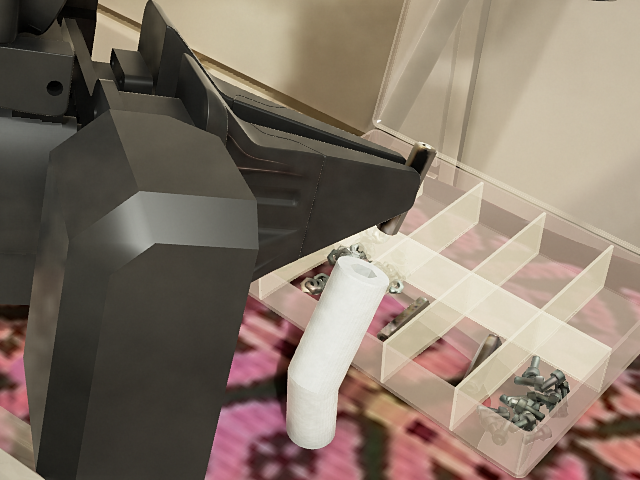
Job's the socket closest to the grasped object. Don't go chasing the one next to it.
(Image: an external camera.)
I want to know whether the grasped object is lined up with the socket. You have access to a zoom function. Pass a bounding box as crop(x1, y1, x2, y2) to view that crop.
crop(300, 120, 480, 300)
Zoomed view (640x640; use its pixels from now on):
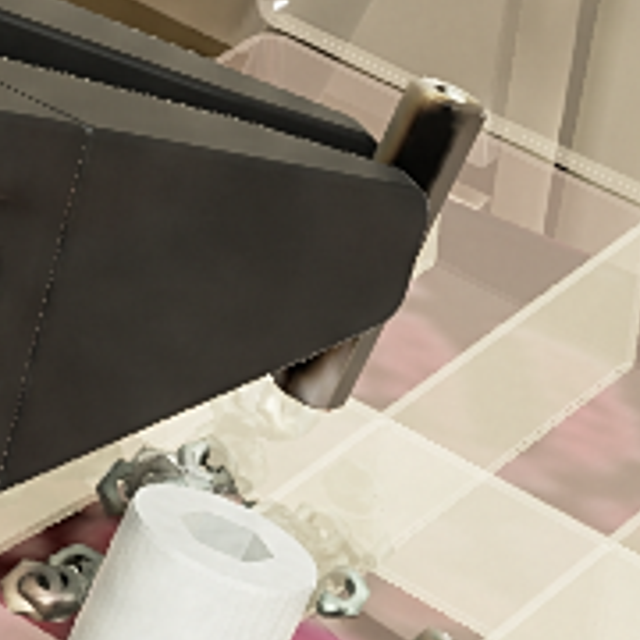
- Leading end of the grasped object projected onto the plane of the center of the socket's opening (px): (241, 526)

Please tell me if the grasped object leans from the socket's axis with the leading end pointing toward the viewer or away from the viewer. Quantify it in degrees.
0°

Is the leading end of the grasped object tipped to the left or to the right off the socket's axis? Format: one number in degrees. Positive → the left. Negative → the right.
1

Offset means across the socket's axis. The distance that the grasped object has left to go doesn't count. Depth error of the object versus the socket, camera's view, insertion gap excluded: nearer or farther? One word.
farther

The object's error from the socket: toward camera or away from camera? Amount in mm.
Away from camera, 3.3 mm.
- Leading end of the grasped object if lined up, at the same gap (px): (289, 402)
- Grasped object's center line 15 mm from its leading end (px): (387, 223)
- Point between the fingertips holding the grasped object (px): (379, 230)
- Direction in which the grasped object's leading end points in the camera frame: [-0.40, 0.85, 0.34]
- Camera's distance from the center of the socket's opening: 27.2 cm
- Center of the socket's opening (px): (226, 536)
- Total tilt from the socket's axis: 1°
